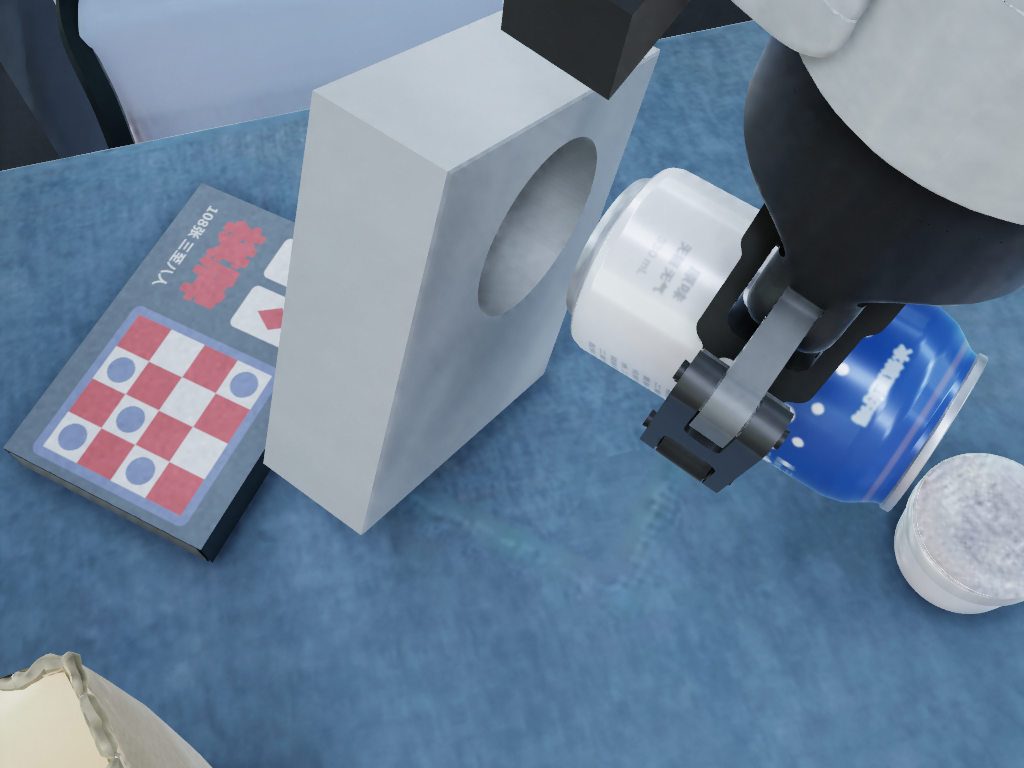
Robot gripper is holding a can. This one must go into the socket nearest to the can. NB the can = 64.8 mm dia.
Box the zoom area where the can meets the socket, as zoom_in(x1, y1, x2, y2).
zoom_in(330, 0, 960, 630)
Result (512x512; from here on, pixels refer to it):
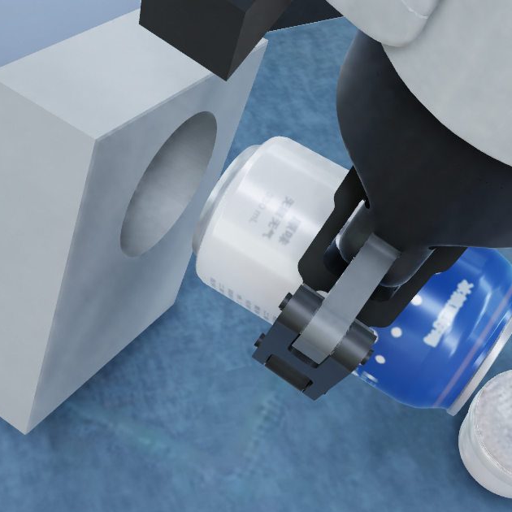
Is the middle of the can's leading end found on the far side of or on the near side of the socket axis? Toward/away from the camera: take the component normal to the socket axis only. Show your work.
Leading end at (226, 200), socket at (170, 186)
Gap along the axis ≈ 25.3 mm
Pushed straight in, it lands at (174, 169)
Its miss has a component of 4.8 px to the near side
Scale that way ≈ 0.8 px/mm
Offset = 4.8 / 0.8 = 6.0 mm
Final answer: near side
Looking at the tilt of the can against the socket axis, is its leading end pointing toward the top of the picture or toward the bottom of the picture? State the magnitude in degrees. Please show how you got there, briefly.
Leading end at (226, 200)
50 mm back along its center line: (336, 263)
If it were straight, that would be at (335, 265)
The difference has a component of 1.7 px toward the top of the picture
At about 2.66 px/mm, that's 1.7 / 2.66 = 0.6 mm
Its tail end leans asin(0.6 / 50) = 1° that way, so its leading end points toward the bottom of the picture
Final answer: down, 1°
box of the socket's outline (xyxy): [120, 111, 216, 257]
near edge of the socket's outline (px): (144, 172)
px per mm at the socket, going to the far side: 0.8
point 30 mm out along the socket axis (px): (230, 222)
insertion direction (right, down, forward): [-0.80, -0.53, 0.27]
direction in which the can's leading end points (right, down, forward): [-0.81, -0.52, 0.28]
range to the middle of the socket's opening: 36.9 cm
